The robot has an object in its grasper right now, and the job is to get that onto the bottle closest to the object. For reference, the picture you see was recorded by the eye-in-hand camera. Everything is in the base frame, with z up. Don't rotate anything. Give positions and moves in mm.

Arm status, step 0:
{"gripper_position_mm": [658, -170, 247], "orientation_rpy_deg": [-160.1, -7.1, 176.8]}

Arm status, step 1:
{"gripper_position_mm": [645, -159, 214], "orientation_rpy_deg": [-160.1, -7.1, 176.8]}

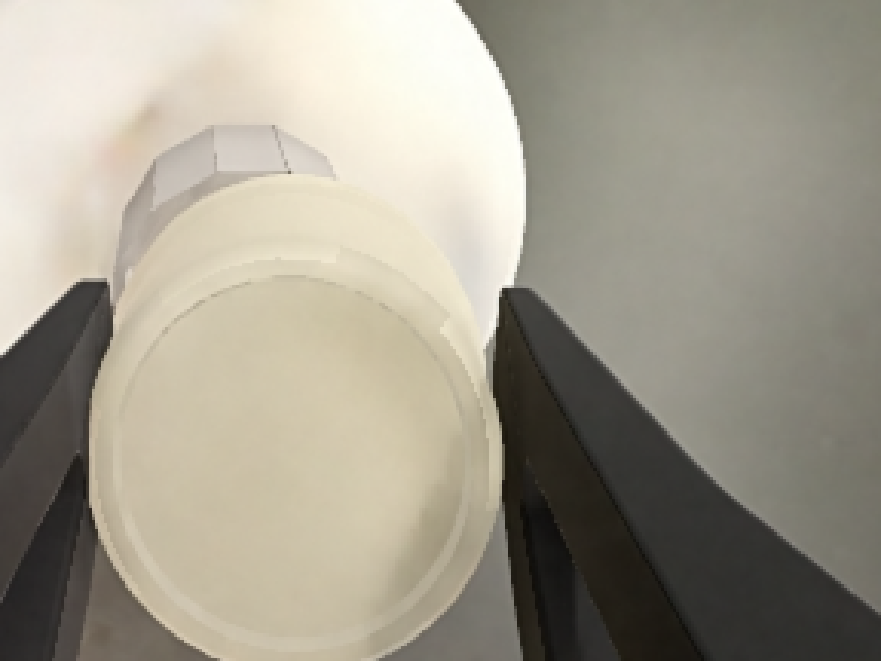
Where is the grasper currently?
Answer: [645, -159, 214]
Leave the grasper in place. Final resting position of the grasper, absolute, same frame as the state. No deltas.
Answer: [645, -159, 214]
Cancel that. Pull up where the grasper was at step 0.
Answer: [658, -170, 247]
